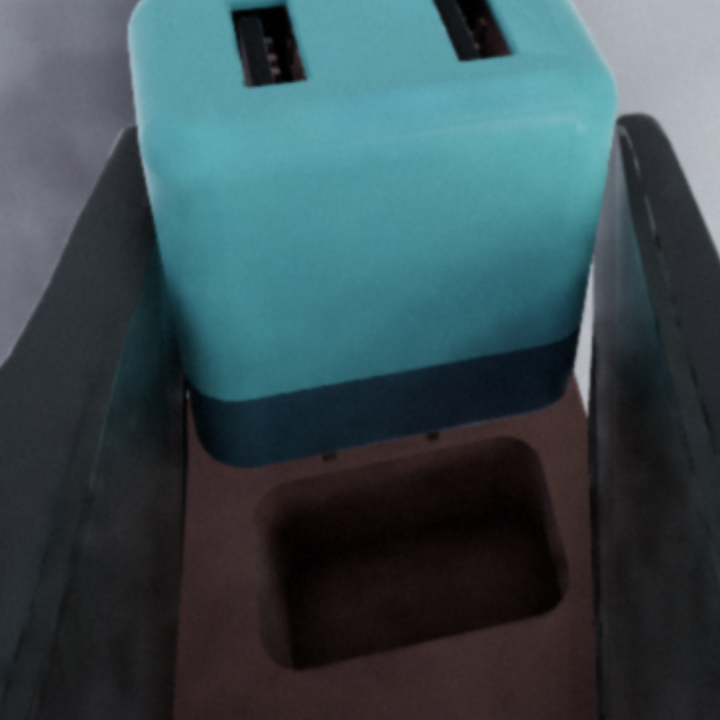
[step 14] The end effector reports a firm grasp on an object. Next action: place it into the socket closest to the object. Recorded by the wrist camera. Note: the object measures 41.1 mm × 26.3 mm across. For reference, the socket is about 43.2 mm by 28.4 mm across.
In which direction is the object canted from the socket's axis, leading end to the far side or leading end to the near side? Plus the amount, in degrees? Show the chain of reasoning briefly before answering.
If it were straight, the object would be seen about 31° from end-on
It's seen about 35° from end-on
Its rear end leans 35 - 31 = 4° to the far side, so its leading end points to the near side
So: 4° to the near side

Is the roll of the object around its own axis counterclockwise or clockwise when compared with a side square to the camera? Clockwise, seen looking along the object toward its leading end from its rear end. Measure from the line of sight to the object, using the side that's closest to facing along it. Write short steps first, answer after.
Across its leading end, its midline runs from (320, 449) to (433, 427)
Square to the camera, that would run from (319, 440) to (435, 435)
So it's rolled about 11° counterclockwise
So: Counterclockwise

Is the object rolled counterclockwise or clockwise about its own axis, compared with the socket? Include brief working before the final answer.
Across its leading end, its midline runs from (320, 449) to (433, 427)
Matched to the socket, that would run from (319, 445) to (434, 430)
So it's rolled about 4° counterclockwise
So: Counterclockwise

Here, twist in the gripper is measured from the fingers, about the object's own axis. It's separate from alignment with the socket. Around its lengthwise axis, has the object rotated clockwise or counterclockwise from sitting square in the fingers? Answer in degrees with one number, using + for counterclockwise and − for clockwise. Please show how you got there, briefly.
Across its leading end, its midline runs from (320, 449) to (433, 427)
Square in the fingers, that would run from (319, 439) to (435, 436)
So it's rolled about 12° counterclockwise
So: 12

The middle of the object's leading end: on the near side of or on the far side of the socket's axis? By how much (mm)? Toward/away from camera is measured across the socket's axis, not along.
0.1 mm to the far side

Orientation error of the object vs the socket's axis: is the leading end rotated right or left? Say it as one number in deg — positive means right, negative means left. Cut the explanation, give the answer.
-8

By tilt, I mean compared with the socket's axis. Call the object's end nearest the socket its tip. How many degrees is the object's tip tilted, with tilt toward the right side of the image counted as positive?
-8°
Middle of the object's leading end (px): (377, 438)
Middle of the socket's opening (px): (407, 545)
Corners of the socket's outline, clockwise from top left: (249, 490), (532, 429), (578, 606), (263, 679)
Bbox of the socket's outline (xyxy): [249, 429, 578, 679]
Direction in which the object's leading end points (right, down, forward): [-0.06, 0.71, 0.70]
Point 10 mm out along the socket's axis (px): (398, 513)
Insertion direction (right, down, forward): [0.06, 0.64, 0.76]
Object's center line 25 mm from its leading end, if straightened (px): (345, 320)
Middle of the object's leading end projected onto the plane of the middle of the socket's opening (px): (407, 544)
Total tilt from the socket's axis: 9°
